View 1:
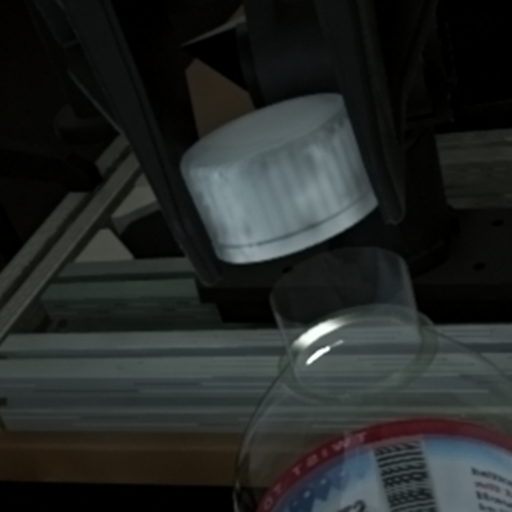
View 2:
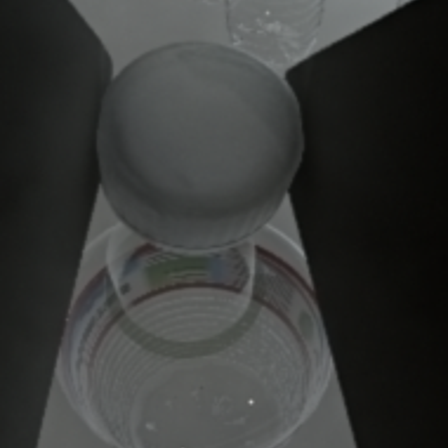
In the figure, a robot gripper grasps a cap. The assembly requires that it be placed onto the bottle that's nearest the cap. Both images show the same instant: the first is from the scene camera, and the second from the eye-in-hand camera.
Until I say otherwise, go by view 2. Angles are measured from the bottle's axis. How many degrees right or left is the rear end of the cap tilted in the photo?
6° right.

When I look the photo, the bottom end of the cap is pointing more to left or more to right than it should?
left

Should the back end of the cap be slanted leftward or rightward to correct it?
It should be slanted leftward.

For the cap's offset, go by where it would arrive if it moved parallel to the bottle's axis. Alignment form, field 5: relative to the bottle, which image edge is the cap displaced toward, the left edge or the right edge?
Right edge

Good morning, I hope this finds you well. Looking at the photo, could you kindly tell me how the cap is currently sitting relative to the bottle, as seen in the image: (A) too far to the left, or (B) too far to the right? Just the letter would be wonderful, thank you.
B

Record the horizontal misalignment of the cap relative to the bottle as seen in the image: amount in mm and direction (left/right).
3 mm right

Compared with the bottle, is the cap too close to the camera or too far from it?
Too far

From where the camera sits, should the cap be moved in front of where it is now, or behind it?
in front

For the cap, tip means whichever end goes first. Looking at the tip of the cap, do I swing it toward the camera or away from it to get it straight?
Toward

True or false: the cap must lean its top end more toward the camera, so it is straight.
False
